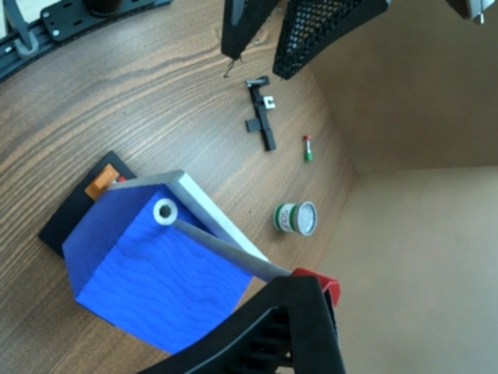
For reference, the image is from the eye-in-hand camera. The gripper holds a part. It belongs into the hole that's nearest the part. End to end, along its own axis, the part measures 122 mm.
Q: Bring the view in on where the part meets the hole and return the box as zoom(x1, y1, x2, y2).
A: zoom(130, 180, 230, 280)
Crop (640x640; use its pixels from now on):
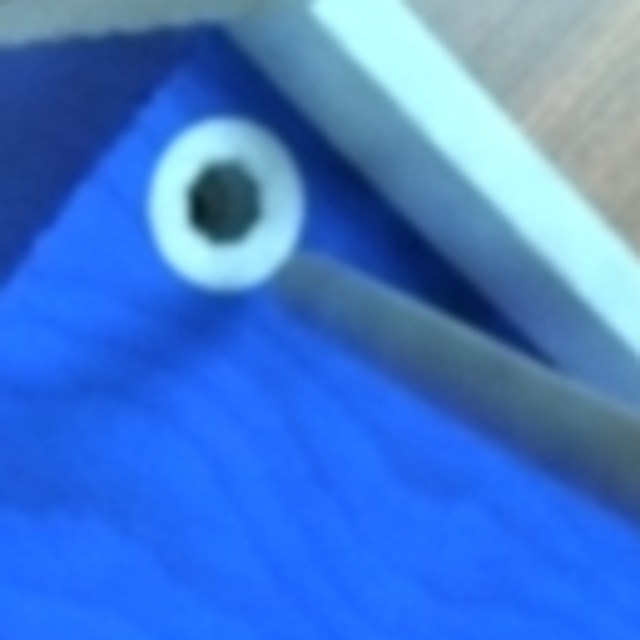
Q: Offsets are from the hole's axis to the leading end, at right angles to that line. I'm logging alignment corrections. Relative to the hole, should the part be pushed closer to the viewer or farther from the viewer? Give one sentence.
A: It should be pushed closer to the viewer.
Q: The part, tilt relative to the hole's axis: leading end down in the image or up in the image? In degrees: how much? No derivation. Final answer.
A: Up, 8 degrees
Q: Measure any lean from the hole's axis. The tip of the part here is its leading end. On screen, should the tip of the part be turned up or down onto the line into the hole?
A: down
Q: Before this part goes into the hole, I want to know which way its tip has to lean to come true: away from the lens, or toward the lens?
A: Toward the lens
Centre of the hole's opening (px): (228, 204)
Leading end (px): (284, 275)
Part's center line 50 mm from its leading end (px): (518, 406)
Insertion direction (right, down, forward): [-0.68, 0.04, 0.73]
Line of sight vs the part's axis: 25 degrees
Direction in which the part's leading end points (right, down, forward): [-0.62, -0.09, 0.78]
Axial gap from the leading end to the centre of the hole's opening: 4.9 mm
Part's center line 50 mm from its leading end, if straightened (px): (563, 323)
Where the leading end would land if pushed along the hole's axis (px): (264, 271)
